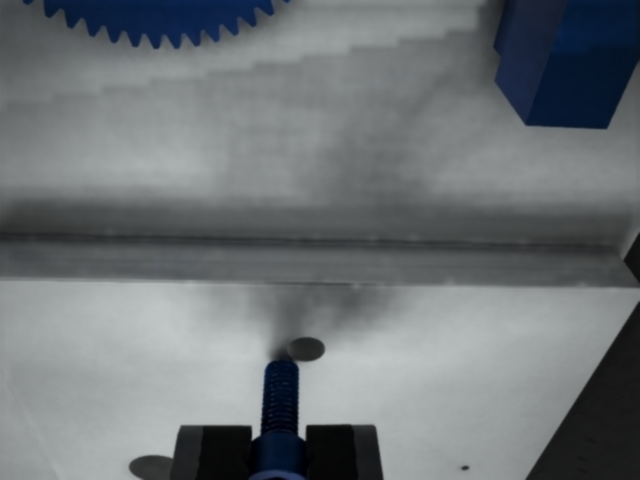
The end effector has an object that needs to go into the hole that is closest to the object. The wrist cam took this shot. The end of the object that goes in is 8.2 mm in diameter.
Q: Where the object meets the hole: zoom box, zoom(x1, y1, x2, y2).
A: zoom(220, 270, 430, 480)
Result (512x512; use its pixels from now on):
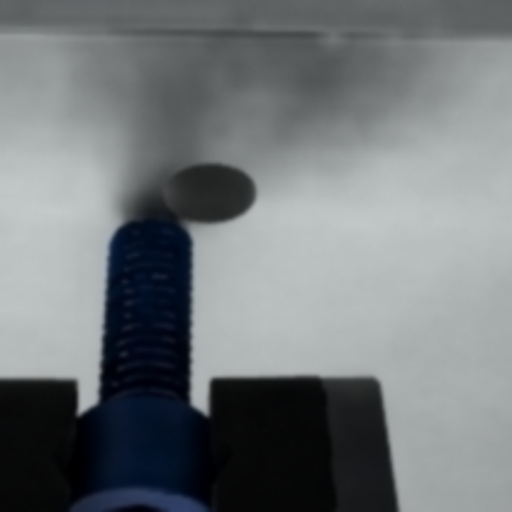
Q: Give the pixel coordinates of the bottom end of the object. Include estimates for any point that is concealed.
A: (151, 240)
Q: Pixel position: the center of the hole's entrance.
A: (210, 194)
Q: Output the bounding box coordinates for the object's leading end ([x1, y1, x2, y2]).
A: [108, 214, 193, 266]
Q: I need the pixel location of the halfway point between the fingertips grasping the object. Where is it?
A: (143, 399)
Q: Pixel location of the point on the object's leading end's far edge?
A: (151, 266)
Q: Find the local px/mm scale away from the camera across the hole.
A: 6.4
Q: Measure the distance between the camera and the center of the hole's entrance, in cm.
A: 12.9 cm
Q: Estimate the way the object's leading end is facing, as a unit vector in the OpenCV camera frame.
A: [-0.02, -0.63, 0.77]
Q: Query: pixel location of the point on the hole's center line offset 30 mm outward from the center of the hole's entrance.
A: (214, 493)
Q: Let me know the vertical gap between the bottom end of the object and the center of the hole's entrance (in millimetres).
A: 2 mm
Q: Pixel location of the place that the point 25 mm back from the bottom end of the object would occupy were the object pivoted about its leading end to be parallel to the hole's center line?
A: (143, 487)
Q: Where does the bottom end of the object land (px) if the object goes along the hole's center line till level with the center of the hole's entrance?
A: (151, 221)
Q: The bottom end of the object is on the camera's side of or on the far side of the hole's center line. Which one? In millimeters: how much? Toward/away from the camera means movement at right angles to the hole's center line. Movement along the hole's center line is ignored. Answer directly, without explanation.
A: Far side, 4 mm
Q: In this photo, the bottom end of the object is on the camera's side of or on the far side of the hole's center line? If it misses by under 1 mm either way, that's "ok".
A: Far side
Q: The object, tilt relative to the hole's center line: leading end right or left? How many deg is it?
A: 0°
